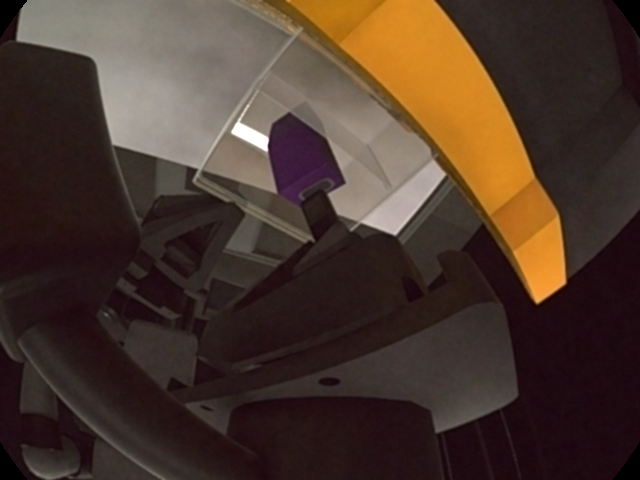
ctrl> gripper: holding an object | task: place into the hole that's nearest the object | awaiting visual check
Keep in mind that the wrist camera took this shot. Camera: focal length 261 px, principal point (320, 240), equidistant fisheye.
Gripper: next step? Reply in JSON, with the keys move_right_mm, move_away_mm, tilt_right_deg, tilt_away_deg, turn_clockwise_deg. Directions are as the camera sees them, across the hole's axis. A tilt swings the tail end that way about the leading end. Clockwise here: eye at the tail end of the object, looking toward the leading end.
{"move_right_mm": 3.8, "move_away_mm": 2.2, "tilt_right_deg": -5, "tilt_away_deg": 0, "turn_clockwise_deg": 2}

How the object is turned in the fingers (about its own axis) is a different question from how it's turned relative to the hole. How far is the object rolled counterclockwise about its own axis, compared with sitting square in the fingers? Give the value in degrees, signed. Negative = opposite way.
0

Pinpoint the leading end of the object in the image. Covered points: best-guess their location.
(312, 197)

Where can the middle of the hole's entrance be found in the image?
(316, 190)

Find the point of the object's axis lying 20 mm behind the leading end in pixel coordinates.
(324, 224)

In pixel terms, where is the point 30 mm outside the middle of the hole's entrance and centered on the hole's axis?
(330, 231)

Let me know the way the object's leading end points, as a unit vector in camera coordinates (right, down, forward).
[-0.35, -0.84, 0.41]

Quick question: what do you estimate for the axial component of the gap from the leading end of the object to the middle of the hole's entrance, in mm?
5.8 mm

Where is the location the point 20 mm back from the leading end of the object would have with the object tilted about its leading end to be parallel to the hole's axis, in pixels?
(321, 225)

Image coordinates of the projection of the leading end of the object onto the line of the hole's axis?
(319, 197)

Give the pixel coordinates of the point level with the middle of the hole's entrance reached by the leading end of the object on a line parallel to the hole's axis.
(310, 190)
